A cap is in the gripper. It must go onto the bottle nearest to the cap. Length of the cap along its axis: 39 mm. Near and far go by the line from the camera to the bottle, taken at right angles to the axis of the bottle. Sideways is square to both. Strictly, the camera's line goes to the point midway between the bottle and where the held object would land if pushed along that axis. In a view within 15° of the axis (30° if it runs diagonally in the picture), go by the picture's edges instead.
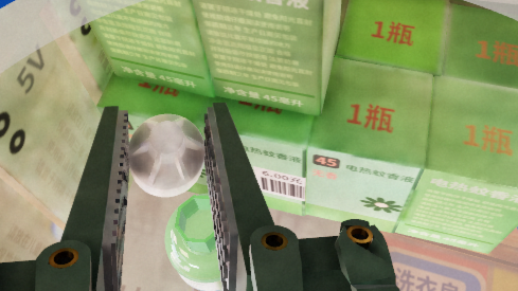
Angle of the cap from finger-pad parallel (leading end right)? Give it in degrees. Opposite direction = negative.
+1
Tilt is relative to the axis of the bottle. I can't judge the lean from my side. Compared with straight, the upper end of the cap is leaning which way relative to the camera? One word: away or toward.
toward
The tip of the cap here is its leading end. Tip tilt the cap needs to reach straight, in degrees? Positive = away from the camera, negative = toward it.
-16°
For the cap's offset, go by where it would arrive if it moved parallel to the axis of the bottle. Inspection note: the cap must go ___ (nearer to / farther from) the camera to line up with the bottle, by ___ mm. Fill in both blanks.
Nearer to, 8 mm
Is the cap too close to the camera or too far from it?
Too far
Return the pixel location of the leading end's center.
(167, 159)
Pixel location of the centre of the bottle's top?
(199, 218)
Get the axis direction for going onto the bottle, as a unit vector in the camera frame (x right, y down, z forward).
[0.05, 0.56, 0.82]
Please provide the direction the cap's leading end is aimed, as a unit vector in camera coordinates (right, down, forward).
[-0.16, 0.37, 0.92]
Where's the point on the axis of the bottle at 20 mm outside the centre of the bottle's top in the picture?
(192, 203)
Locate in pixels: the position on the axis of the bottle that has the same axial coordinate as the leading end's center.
(179, 175)
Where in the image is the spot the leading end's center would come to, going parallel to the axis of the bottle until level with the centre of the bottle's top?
(188, 204)
